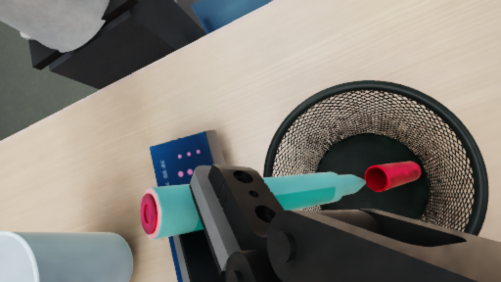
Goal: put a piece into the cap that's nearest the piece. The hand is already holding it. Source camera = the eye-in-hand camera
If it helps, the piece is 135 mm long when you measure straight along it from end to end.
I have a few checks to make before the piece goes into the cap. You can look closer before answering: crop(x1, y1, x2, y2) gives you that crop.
crop(310, 120, 410, 220)
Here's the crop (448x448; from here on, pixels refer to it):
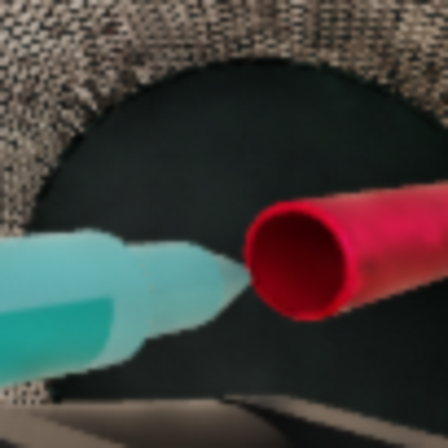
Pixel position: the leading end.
(241, 276)
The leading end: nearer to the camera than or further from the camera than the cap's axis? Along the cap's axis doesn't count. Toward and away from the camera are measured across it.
Further
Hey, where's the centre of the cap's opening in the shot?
(296, 261)
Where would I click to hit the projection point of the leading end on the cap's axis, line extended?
(271, 266)
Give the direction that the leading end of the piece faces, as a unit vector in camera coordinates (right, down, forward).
[0.76, 0.02, 0.65]
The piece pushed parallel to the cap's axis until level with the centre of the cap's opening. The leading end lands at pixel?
(266, 270)
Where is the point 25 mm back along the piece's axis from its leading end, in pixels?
(142, 290)
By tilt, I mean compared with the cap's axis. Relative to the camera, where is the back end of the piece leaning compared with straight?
Toward the camera
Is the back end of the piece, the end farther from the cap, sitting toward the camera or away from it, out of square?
Toward the camera
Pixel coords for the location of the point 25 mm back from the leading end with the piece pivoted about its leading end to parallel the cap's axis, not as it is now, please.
(125, 302)
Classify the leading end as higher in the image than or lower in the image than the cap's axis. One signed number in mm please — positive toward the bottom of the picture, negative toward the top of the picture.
0.3
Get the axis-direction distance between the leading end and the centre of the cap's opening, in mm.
6.0
